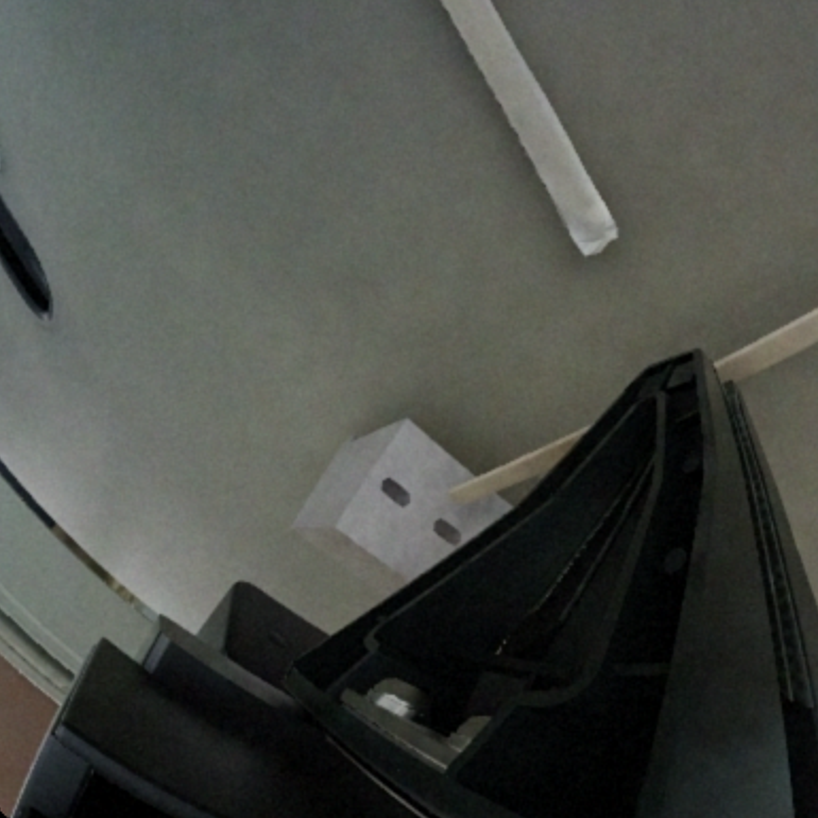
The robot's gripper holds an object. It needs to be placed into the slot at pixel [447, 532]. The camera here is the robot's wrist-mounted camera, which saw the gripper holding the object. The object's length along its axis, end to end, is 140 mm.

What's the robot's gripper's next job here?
Tilt the object's rear end 10° toward the bottom of the picture and 9° nearer to the camera, pivoting on its leading end. Shift the object 0.008 m toward the bottom of the picture. Then slide it straight in.

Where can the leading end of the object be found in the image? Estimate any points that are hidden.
[451, 499]

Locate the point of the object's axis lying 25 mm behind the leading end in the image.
[517, 470]

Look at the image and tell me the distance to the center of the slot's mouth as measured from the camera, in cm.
14.3 cm

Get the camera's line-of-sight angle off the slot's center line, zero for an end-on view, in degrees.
29°

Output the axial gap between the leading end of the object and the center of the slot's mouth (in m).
0.004 m

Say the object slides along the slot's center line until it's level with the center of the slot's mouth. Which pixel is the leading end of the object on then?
[444, 500]
